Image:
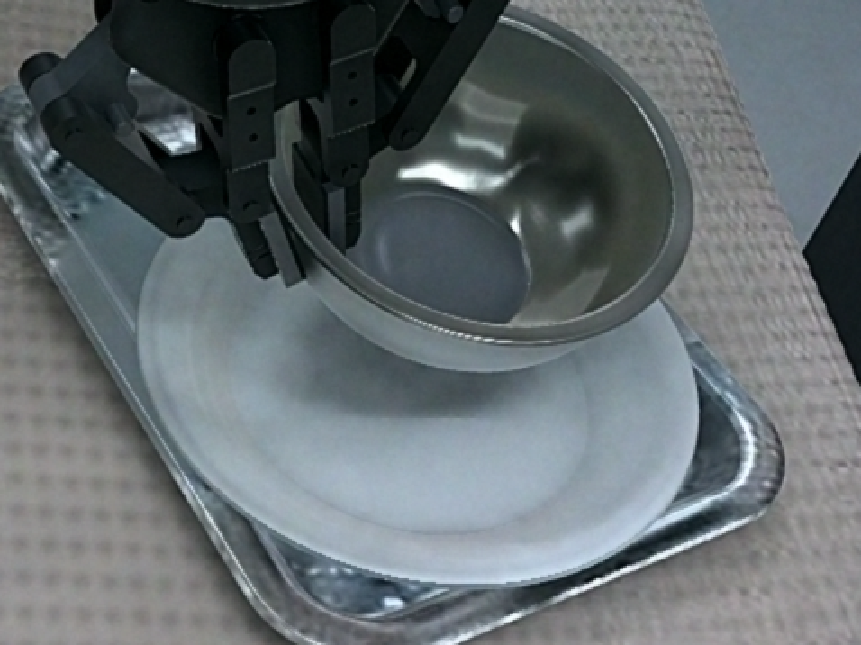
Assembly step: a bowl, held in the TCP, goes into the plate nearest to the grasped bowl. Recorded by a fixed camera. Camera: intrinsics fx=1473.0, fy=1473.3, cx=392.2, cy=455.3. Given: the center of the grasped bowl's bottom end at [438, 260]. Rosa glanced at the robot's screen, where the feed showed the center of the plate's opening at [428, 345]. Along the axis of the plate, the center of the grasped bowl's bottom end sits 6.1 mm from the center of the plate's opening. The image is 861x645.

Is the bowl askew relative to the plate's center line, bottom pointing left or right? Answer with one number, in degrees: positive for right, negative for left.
-3
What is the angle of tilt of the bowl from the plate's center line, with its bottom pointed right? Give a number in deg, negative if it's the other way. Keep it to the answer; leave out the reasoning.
-3
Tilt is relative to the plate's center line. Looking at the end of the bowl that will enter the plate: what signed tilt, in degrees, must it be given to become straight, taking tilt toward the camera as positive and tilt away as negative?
8°
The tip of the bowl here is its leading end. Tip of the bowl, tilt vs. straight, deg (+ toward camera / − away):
-8°
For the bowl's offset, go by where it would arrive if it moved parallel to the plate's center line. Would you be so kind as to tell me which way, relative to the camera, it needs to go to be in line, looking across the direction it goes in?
Toward the camera
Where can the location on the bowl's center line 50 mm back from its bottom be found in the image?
[479, 162]
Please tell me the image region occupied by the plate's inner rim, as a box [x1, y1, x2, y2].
[152, 162, 686, 571]
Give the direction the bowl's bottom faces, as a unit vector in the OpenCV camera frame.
[-0.22, 0.49, 0.84]
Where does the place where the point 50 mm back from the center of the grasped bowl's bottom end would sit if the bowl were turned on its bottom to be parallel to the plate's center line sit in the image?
[477, 144]
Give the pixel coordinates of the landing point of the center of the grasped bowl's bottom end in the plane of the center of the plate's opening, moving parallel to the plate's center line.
[433, 273]
